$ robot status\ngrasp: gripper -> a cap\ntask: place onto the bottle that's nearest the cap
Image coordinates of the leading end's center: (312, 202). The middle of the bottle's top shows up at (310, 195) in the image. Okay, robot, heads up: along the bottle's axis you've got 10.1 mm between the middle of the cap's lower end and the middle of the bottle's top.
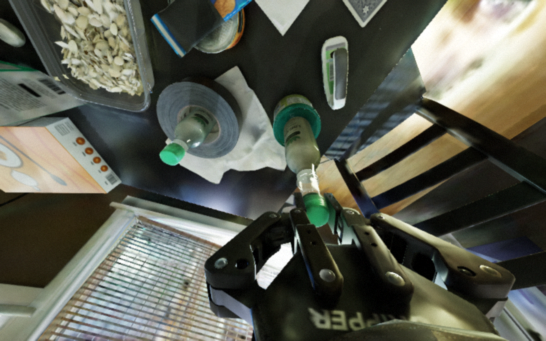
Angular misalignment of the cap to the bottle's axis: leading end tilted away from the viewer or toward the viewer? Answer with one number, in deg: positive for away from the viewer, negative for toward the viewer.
+14
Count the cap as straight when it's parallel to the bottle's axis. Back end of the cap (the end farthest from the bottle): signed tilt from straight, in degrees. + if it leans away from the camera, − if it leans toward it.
-14°
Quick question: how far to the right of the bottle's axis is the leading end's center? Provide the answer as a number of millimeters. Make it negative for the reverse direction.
+0.1
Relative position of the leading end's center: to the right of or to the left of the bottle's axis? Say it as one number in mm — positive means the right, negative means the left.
+0.1
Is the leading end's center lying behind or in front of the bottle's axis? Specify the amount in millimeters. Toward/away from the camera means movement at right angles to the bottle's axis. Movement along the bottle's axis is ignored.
0.0 mm
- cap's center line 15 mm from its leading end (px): (314, 212)
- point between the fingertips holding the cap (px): (311, 201)
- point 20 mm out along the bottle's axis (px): (313, 211)
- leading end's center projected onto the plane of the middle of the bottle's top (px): (310, 195)
